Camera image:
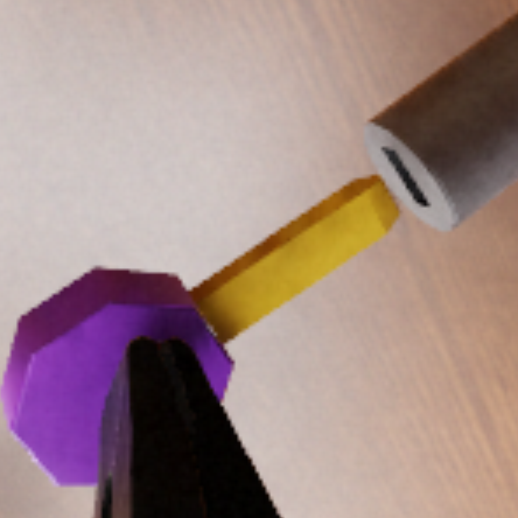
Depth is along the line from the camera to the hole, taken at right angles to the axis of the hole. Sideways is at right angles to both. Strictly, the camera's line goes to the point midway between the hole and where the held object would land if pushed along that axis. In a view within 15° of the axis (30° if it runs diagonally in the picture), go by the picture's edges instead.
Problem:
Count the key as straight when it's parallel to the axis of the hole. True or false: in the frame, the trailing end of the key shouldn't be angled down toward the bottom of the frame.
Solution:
False
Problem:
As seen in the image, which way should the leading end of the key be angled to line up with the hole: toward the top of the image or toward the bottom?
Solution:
top
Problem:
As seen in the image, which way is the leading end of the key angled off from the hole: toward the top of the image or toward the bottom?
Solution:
bottom
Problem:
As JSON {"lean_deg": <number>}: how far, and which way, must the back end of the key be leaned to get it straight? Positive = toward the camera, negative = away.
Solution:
{"lean_deg": 7}
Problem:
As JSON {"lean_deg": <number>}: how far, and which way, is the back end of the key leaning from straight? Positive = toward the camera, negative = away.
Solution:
{"lean_deg": -7}
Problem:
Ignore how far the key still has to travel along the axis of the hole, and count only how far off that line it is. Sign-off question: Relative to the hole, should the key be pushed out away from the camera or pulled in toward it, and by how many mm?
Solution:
Out away from the camera, 5.9 mm
